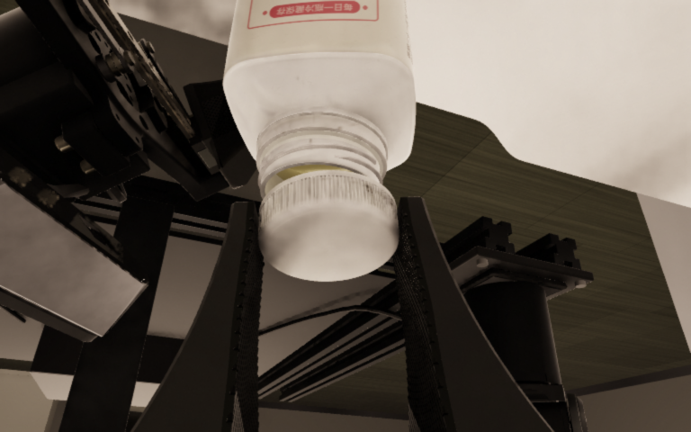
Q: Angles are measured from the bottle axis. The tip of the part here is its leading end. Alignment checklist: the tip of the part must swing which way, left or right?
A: right

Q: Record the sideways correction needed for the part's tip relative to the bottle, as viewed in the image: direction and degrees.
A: Right, 4°

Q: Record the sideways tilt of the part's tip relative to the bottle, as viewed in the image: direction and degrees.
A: Left, 4°

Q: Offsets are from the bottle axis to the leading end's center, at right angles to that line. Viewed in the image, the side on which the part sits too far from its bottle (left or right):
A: Right

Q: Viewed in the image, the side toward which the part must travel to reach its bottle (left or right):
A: Left

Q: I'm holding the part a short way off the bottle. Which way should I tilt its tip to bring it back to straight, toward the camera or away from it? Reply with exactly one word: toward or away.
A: toward

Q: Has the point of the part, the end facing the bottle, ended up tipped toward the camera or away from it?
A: Away from it

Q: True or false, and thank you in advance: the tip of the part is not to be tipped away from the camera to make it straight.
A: True
